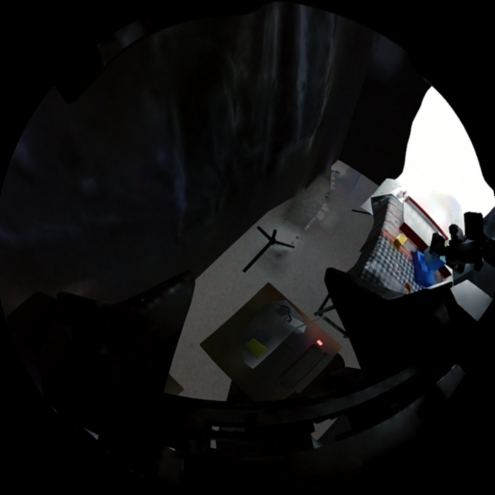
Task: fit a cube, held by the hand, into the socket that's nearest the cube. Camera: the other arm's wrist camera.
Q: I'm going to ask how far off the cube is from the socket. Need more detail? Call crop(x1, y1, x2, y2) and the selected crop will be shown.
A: crop(370, 220, 470, 320)
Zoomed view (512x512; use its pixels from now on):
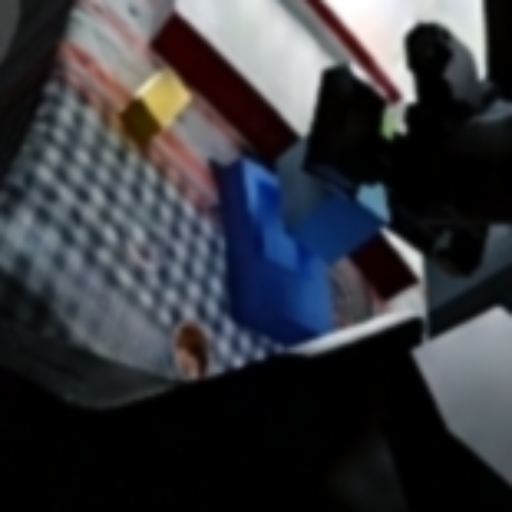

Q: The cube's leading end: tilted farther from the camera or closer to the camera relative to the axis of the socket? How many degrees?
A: 2° farther

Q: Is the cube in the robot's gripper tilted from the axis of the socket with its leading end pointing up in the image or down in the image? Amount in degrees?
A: 3° down

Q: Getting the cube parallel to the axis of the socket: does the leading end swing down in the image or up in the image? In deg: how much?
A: 3° up

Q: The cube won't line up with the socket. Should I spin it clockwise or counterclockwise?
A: Spin it 7° counterclockwise.

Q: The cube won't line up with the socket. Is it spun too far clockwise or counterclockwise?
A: It's spun 7° too far clockwise.

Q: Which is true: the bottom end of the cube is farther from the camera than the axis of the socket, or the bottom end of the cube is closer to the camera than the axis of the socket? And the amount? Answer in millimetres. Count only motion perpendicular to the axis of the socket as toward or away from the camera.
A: Unclear from this view: somewhere between 16 mm closer and 7 mm farther. A closer look or another angle would help.
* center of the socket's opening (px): [284, 228]
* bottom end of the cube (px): [303, 213]
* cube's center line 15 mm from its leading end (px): [318, 202]
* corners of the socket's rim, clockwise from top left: [254, 175], [300, 202], [312, 281], [266, 256]
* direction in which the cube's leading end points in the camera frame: [0.02, 0.53, 0.85]
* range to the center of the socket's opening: 73.5 cm

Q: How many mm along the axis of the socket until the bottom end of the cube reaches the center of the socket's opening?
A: Can't tell exactly at this size: roughly 0 to 38 mm. A closer look would settle it.
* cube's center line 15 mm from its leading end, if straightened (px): [318, 203]
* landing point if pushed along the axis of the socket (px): [279, 229]
